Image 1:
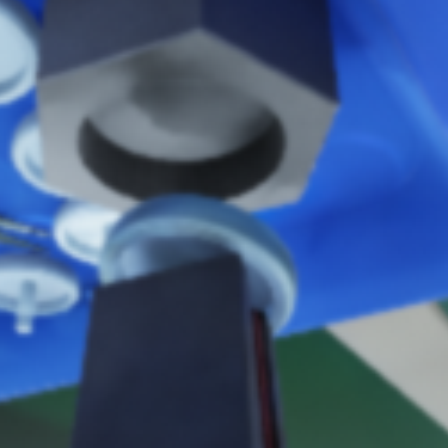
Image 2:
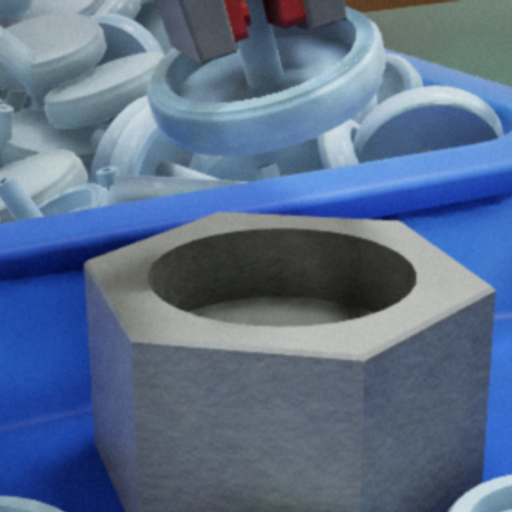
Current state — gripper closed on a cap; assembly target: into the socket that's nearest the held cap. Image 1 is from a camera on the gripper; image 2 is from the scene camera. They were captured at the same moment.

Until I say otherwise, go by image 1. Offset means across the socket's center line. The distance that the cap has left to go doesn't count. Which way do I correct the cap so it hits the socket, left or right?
left
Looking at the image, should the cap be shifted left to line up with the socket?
Yes
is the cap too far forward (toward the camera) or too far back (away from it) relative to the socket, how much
too far forward, 2 mm
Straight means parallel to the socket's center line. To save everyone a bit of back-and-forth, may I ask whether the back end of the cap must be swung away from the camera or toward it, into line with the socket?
Away
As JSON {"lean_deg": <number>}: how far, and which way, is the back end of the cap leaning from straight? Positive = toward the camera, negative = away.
{"lean_deg": 12}
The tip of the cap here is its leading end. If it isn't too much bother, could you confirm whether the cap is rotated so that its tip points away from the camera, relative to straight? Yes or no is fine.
Yes
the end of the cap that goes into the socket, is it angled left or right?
right
